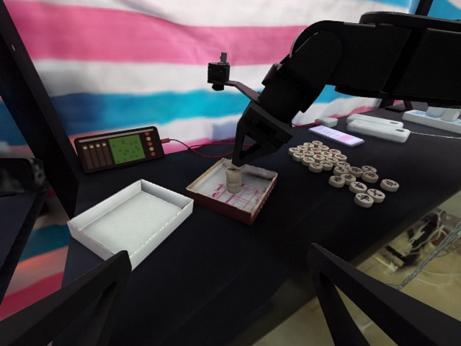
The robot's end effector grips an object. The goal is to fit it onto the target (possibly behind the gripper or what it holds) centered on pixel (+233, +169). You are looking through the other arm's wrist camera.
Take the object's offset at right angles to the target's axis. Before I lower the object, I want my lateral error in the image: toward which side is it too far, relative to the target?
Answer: The right.
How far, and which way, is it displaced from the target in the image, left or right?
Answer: 8.8 mm right
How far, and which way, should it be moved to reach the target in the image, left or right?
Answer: 8.8 mm left
